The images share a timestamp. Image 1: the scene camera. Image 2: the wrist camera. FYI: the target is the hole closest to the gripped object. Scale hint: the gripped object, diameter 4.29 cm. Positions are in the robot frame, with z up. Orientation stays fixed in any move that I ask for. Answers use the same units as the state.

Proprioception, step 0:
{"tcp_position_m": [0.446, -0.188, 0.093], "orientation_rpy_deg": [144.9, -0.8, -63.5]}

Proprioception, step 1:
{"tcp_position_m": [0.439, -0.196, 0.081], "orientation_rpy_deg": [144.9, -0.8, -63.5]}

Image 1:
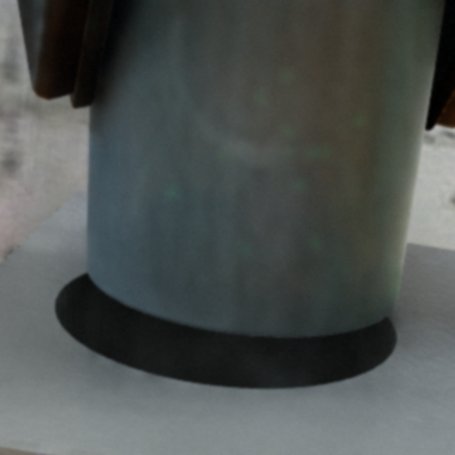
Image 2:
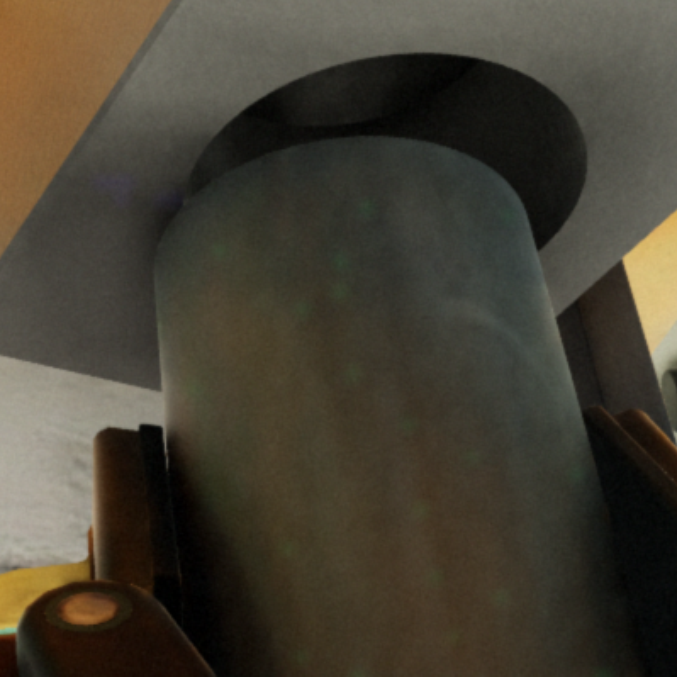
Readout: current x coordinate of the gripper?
0.439 m
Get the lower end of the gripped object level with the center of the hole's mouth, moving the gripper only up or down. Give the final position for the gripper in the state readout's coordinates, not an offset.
[0.439, -0.196, 0.079]
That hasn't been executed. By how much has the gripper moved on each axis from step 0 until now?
[-0.007, -0.008, -0.012]
